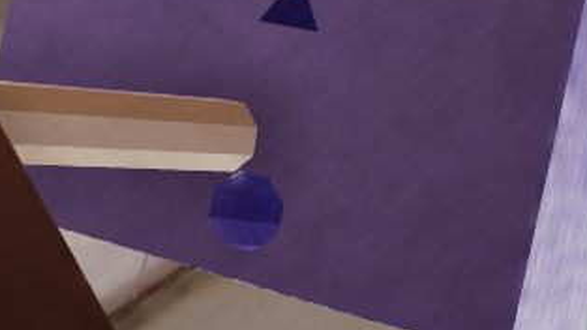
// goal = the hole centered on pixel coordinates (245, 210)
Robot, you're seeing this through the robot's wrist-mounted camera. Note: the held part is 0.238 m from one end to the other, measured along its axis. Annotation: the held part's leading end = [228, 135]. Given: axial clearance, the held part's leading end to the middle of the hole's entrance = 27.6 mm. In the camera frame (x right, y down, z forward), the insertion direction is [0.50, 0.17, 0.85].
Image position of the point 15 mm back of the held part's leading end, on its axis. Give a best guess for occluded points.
[115, 128]
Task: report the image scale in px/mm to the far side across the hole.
8.6
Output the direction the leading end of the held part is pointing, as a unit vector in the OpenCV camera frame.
[0.74, 0.09, 0.67]
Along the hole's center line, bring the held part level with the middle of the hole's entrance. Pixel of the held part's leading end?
[322, 158]
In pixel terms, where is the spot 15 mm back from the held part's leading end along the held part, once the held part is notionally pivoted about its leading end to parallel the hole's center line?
[160, 117]
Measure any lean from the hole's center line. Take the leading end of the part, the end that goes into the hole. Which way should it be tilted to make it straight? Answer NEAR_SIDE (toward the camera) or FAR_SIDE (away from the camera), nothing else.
FAR_SIDE
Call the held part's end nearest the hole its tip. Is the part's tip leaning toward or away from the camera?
It's leaning toward the camera.
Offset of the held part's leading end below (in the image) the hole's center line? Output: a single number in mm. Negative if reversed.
-7.2
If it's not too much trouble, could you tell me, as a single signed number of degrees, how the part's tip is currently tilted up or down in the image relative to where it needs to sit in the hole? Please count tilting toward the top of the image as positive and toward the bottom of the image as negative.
+6°
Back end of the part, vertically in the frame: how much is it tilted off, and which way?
6°, down
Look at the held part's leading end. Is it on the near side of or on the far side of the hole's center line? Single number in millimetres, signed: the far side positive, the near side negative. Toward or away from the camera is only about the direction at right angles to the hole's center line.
-7.7
